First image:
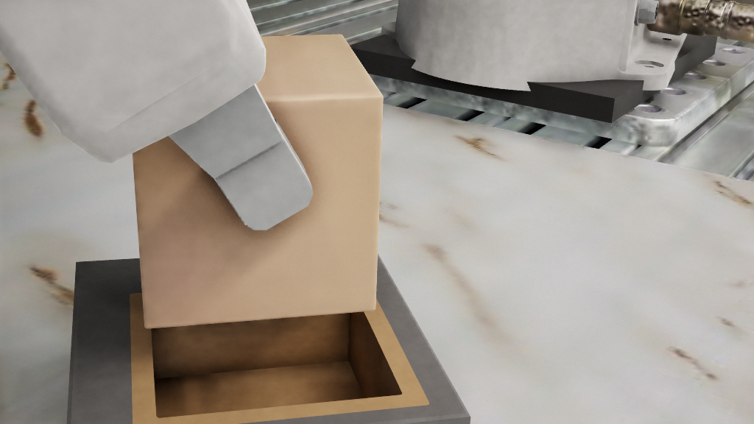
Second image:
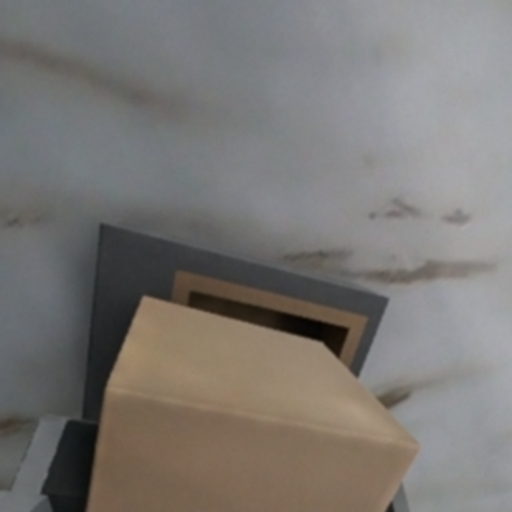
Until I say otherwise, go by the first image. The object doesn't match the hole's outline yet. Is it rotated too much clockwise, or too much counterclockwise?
It's rotated too much clockwise.
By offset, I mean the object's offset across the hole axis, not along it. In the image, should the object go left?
No
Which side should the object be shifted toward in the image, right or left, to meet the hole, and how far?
Right, 4 mm
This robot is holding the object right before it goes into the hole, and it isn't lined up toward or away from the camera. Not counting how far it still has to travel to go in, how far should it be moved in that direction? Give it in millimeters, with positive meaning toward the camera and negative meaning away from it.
+15 mm
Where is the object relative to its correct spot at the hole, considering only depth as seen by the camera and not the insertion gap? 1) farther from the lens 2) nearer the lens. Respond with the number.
1
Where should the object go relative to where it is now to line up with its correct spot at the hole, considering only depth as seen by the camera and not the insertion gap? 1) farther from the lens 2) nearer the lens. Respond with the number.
2
